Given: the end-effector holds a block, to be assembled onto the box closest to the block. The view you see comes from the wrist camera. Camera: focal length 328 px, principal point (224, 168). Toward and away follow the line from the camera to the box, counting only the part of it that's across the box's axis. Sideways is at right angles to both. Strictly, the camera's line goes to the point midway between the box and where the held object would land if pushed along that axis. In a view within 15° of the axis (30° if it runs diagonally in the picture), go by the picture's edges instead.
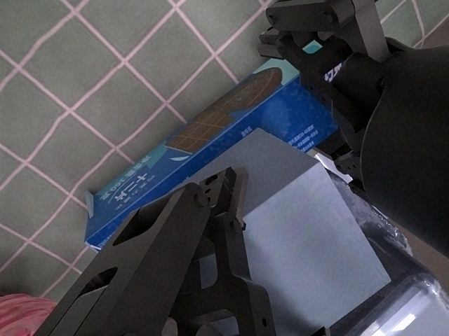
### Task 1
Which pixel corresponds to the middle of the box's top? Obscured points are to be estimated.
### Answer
(242, 162)
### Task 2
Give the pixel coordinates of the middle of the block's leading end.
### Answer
(243, 206)
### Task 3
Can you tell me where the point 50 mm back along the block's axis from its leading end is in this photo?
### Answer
(273, 248)
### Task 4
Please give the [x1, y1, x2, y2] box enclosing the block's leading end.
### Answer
[156, 123, 319, 280]
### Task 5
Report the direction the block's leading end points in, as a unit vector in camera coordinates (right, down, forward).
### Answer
[-0.22, -0.29, 0.93]
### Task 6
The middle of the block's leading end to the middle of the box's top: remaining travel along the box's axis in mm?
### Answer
16.7 mm
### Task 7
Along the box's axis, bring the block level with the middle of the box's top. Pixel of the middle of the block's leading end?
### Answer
(234, 194)
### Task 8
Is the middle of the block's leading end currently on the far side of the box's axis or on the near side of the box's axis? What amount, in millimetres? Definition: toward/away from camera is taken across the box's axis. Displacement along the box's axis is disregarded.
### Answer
Far side, 14.6 mm
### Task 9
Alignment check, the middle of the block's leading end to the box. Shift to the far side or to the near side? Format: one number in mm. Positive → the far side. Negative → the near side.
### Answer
-14.6
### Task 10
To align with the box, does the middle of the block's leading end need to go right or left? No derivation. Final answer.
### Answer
Right
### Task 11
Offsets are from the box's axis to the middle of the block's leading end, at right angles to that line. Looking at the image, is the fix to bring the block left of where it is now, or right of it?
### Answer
The fix is to bring it right.
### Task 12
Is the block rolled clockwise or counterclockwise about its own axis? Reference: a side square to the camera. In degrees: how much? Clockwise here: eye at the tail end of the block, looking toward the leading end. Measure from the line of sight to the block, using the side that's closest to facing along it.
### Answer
Counterclockwise, 1 degree
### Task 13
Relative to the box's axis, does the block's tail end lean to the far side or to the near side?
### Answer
Near side
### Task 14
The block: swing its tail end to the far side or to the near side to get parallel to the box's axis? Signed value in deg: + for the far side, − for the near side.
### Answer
+7
